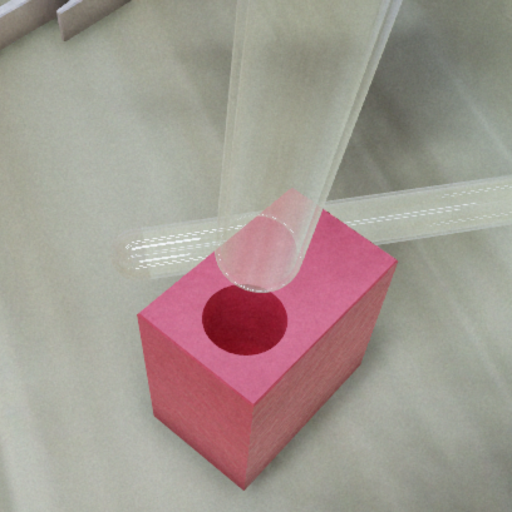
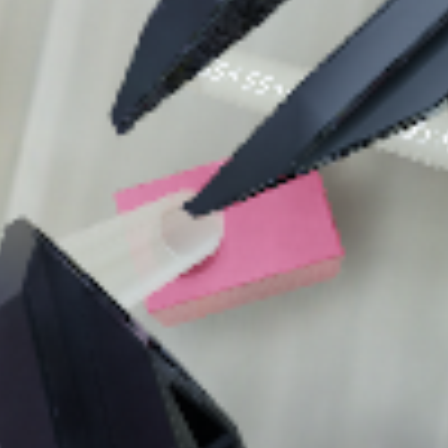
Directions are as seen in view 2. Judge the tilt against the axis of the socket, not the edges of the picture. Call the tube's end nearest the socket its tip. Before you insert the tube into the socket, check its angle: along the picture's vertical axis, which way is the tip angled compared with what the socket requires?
Up

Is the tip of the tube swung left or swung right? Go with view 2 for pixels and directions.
It's swung right.

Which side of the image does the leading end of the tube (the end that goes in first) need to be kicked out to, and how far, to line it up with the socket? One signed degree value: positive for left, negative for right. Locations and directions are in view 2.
7°

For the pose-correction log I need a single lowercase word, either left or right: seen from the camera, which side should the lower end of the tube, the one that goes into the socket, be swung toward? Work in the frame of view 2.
left

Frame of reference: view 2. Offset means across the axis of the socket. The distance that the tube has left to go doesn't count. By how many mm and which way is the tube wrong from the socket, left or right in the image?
2 mm right

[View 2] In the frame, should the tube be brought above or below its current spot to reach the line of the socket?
Below
